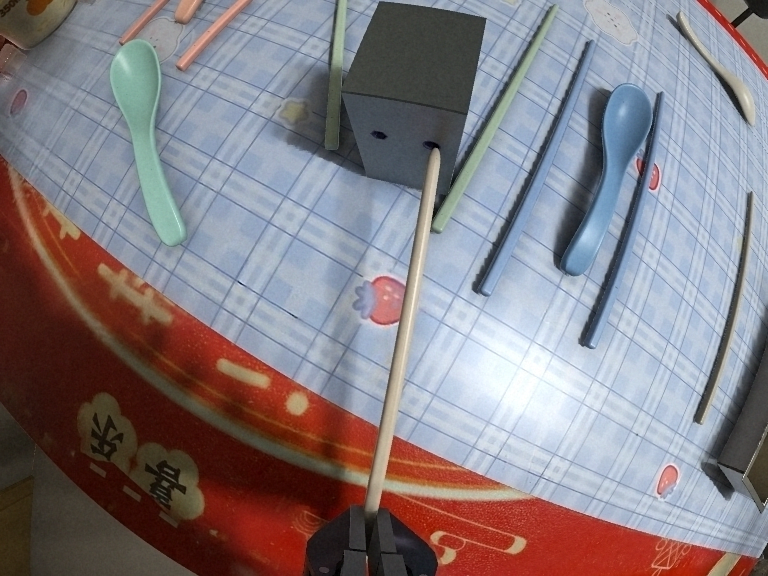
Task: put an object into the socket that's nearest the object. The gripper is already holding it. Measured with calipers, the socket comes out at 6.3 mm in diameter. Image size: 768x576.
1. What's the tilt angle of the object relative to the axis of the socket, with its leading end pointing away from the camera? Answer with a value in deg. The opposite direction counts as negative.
-7

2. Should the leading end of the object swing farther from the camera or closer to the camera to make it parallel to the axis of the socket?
farther

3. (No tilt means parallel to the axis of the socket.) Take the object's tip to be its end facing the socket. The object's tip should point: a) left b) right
b

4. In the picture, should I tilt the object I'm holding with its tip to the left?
No
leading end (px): (435, 147)
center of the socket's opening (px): (431, 145)
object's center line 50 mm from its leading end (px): (415, 271)
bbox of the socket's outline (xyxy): [424, 141, 439, 149]
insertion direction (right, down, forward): [0.26, -0.96, 0.08]
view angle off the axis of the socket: 62 deg

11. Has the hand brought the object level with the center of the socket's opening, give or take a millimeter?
yes
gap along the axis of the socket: 0.3 mm
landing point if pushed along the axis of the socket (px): (436, 147)
